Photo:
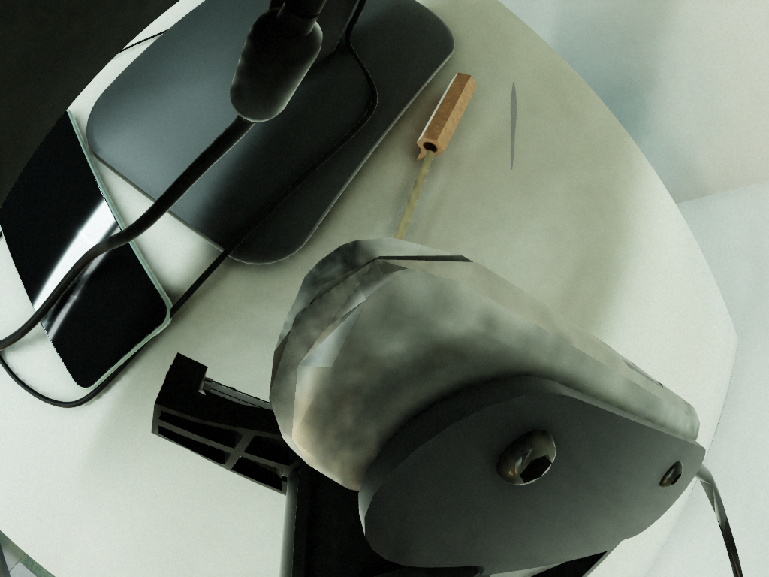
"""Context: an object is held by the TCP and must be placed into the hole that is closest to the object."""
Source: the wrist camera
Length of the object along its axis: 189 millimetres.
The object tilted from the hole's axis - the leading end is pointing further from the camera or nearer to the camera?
Nearer
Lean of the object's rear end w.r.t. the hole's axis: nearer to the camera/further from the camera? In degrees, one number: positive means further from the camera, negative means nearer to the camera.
5
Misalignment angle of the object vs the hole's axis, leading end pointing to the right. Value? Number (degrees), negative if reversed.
-6
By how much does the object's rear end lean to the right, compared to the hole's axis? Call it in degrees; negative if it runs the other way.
6
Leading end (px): [430, 152]
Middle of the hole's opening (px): [430, 147]
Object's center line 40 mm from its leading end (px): [407, 214]
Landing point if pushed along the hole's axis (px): [432, 149]
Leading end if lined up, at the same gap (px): [428, 150]
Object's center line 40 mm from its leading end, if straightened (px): [401, 209]
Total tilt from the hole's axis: 7°
